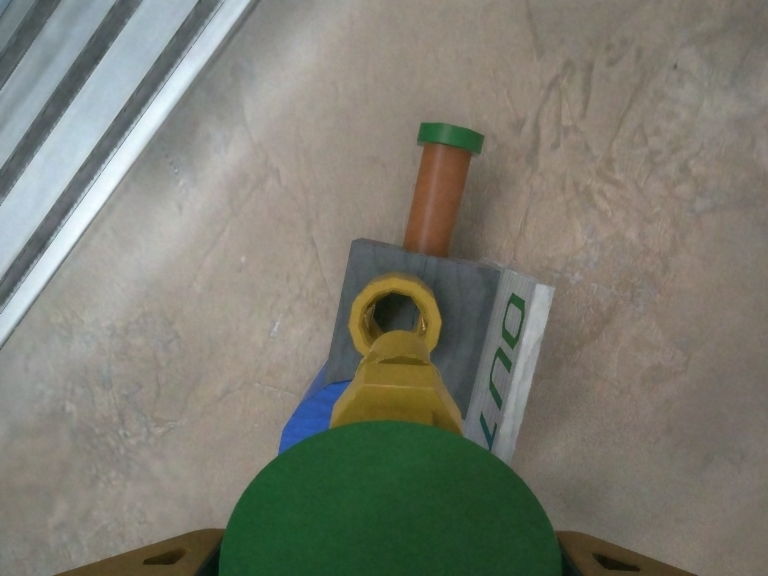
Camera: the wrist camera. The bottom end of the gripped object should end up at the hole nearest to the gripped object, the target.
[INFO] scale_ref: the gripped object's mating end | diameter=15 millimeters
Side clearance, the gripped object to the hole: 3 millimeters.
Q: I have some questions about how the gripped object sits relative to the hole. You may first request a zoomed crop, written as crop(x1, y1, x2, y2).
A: crop(230, 220, 580, 570)
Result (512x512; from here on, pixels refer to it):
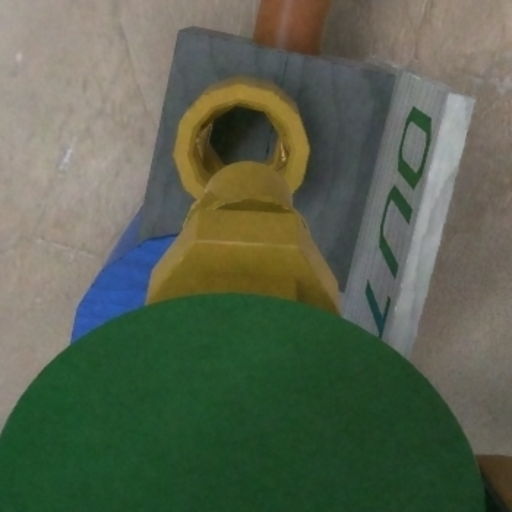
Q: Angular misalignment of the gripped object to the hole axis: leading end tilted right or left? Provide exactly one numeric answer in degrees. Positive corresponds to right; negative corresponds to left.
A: 0.4
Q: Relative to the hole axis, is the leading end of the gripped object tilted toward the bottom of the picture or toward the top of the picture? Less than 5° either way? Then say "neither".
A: up
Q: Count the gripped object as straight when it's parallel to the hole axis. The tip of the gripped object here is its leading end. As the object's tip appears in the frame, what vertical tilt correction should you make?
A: Tip tilted down
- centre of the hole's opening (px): (241, 152)
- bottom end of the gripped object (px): (248, 193)
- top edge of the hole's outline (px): (241, 101)
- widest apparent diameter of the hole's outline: 101 px
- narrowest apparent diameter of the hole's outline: 98 px
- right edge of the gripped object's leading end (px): (290, 193)
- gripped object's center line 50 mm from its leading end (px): (236, 440)
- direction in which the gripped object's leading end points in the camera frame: [0.05, -0.47, 0.88]
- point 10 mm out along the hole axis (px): (239, 161)
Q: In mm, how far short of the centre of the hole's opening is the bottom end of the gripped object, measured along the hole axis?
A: Unclear when looking along the axis: probably 29 to 47 mm. A side view would settle it.
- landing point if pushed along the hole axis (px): (251, 153)
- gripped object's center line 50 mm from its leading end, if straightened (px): (238, 303)
